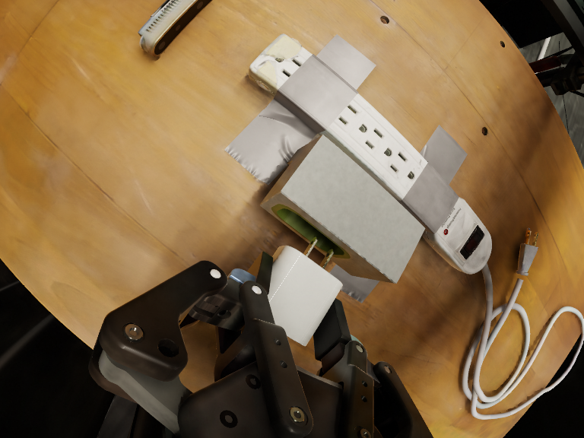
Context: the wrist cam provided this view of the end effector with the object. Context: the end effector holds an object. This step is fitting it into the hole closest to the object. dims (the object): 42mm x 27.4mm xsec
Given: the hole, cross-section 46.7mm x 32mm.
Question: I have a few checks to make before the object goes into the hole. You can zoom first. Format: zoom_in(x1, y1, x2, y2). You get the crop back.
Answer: zoom_in(220, 160, 410, 350)
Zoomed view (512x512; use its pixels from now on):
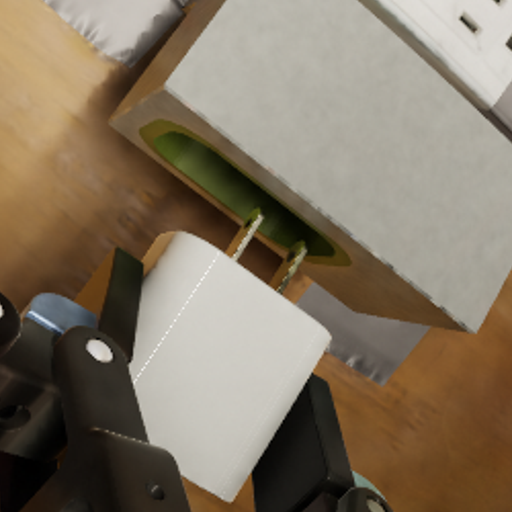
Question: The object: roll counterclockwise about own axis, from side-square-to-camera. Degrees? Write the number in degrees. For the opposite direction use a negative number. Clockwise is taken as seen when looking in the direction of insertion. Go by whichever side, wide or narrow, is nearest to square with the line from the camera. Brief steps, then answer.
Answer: Across its leading end, its midline runs from (257, 207) to (305, 244)
Square to the camera, that would run from (255, 209) to (309, 242)
So it's rolled about 19° clockwise
Answer: -19
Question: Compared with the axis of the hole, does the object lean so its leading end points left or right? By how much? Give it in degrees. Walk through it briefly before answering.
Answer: Leading end at (282, 226)
50 mm back along its center line: (160, 418)
If it were straight, that would be at (155, 415)
The difference has a component of 5.9 px right
At about 4.71 px/mm, that's 5.9 / 4.71 = 1.3 mm
Its tail end leans asin(1.3 / 50) = 1° that way, so its leading end points left
Answer: 1° left
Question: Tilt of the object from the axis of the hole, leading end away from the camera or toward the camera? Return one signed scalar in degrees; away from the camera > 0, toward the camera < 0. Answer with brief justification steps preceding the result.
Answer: If it were straight, the object would be seen about 76° from end-on
It's seen about 73° from end-on
Its tail end leans 76 - 73 = 3° toward the camera, so its leading end points away from the camera
Answer: 3
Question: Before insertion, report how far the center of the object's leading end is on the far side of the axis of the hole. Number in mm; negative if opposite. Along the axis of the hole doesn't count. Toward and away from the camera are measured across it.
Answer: -2.2
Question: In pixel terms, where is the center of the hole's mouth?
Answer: (242, 197)
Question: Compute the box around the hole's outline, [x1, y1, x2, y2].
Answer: [153, 131, 334, 256]
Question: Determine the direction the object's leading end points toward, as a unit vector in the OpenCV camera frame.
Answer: [0.53, -0.79, 0.31]
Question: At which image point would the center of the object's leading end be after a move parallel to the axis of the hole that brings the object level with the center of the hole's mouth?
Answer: (284, 222)
